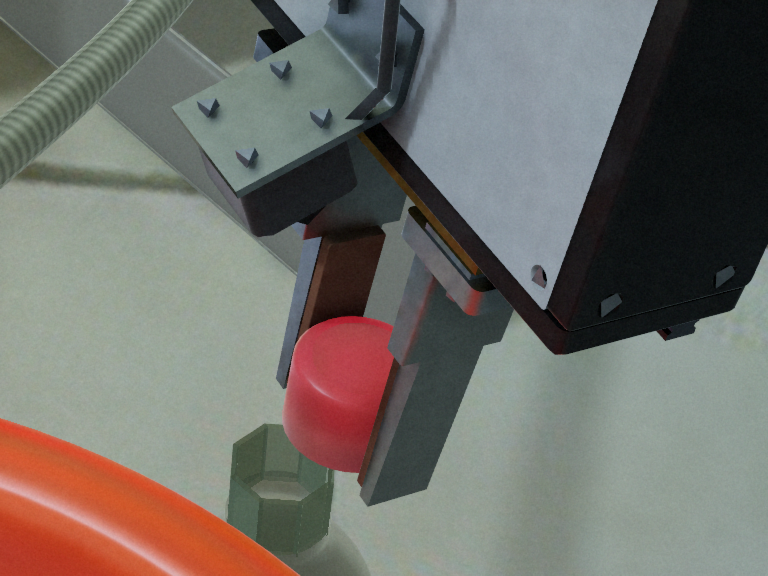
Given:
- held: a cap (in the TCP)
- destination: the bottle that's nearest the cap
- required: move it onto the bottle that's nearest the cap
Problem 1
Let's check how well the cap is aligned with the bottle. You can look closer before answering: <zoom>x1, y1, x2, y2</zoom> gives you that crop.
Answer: <zoom>150, 216, 510, 576</zoom>
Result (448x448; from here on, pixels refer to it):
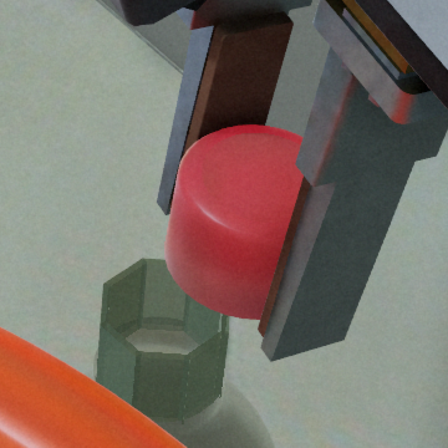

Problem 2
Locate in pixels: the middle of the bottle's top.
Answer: (165, 308)

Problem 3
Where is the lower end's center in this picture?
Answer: (245, 264)

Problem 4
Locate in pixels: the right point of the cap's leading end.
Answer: (325, 277)

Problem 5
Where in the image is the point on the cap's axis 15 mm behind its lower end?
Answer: (258, 208)

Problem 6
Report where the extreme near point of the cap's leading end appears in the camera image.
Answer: (240, 324)

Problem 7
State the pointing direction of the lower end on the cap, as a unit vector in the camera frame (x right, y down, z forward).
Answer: [-0.16, 0.74, 0.65]

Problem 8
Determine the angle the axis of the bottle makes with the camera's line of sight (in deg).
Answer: 39.7

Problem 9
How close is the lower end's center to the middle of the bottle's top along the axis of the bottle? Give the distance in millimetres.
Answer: 9.4 mm

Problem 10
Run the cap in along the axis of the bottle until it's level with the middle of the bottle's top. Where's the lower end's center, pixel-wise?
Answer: (241, 296)

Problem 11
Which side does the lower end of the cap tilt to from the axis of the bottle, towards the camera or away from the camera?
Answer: Towards

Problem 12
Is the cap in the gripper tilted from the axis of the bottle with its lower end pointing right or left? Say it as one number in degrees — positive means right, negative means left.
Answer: -3.5

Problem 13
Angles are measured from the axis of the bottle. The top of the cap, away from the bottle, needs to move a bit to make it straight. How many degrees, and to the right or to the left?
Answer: 3.5° to the left

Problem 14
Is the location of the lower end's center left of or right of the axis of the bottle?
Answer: Right

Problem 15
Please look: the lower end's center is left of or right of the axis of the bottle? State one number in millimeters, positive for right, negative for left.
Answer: 14.1

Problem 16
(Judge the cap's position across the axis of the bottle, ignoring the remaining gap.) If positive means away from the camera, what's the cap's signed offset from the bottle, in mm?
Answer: +4.9 mm

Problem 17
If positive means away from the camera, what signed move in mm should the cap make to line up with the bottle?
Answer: -4.9 mm
